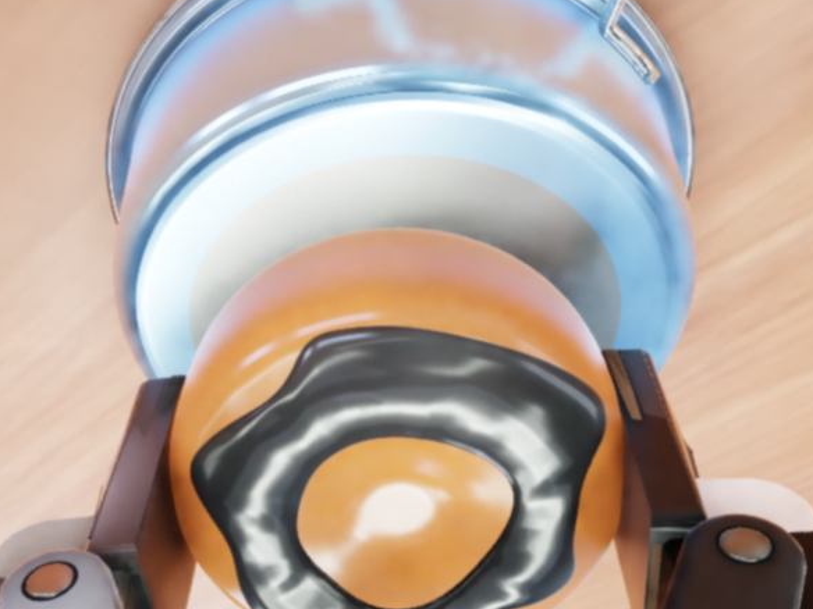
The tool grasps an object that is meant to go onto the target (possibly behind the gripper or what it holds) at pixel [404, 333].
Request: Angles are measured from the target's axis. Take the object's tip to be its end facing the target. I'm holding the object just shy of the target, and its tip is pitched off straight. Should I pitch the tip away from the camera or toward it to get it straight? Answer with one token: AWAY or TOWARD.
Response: TOWARD

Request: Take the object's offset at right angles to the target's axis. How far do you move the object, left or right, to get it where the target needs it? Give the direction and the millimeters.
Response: 1.5 mm right

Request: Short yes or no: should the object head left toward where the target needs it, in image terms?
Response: No

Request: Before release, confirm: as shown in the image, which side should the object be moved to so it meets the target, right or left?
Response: Right
